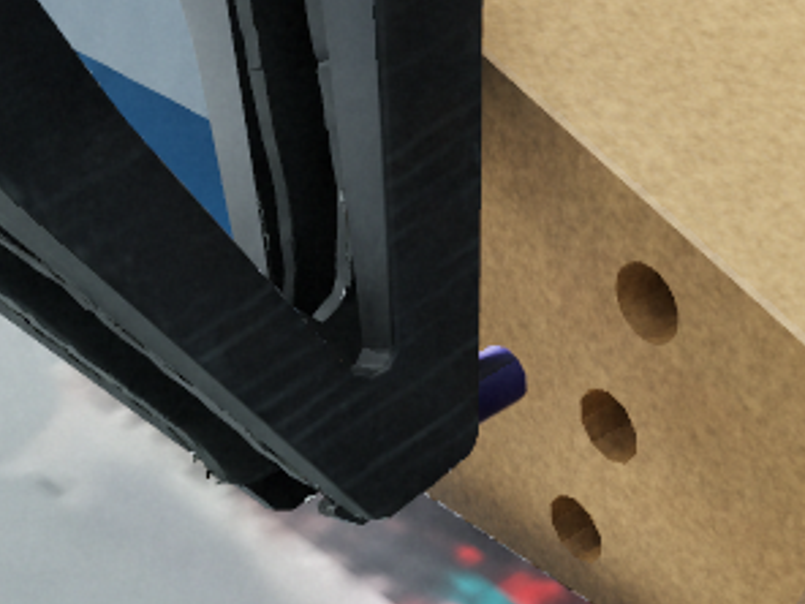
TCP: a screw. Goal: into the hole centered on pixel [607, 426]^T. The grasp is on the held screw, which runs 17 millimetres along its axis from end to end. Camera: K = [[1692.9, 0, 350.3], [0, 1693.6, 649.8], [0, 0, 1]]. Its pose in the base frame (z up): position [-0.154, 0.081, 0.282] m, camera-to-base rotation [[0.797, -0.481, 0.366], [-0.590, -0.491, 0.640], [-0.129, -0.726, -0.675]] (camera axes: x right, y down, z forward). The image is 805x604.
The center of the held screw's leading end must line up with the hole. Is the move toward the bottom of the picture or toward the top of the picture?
Down
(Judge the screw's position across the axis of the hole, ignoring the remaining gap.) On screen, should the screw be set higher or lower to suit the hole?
lower
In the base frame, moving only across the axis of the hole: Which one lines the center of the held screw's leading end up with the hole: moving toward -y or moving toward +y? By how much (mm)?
-y, 3.8 mm
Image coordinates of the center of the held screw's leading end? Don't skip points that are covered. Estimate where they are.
[510, 370]
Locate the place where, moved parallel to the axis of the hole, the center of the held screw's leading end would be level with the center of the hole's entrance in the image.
[574, 335]
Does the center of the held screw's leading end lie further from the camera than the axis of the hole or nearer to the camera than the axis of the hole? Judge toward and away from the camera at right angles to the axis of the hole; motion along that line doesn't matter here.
Nearer
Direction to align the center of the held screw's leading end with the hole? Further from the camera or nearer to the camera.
Further
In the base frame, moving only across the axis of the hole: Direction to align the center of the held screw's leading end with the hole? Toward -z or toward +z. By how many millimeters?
-z, 7.2 mm
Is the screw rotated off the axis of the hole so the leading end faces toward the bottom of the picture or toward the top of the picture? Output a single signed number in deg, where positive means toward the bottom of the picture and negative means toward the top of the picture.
-1.3
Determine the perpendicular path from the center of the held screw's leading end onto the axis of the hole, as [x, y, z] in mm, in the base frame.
[0.0, -3.8, -7.2]
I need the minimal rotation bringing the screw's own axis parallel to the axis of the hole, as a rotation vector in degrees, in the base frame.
[0, 1, 0]
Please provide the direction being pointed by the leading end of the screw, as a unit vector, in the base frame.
[1.00, 0.01, 0.02]
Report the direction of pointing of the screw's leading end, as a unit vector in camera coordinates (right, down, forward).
[0.79, -0.50, 0.35]
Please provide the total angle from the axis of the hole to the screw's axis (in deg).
1.4 deg
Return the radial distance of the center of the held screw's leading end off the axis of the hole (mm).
8.2 mm
